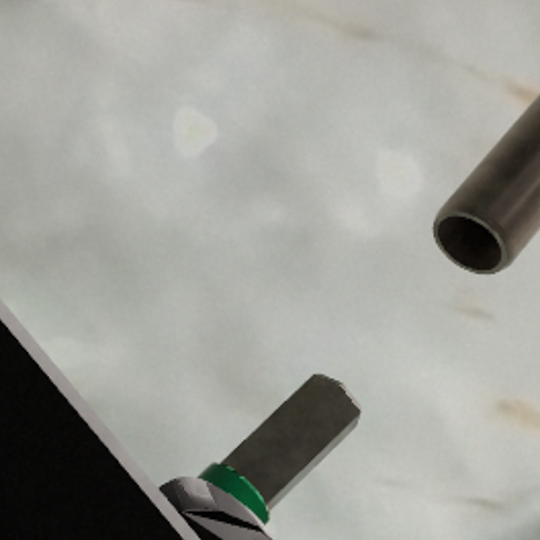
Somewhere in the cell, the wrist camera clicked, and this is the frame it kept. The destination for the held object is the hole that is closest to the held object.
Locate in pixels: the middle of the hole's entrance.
(469, 243)

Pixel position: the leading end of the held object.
(339, 396)

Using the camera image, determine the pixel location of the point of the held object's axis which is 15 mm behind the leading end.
(260, 472)

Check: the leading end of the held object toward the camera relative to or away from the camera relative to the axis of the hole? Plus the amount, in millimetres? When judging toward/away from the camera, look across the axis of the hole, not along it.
Toward, 1 mm

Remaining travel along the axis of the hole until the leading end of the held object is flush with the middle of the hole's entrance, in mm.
31 mm

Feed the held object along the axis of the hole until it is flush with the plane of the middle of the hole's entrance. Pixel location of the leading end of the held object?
(470, 241)

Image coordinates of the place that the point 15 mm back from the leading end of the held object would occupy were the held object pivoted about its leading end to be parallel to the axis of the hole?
(270, 477)

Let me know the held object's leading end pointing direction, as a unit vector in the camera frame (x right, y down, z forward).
[0.73, -0.66, 0.21]
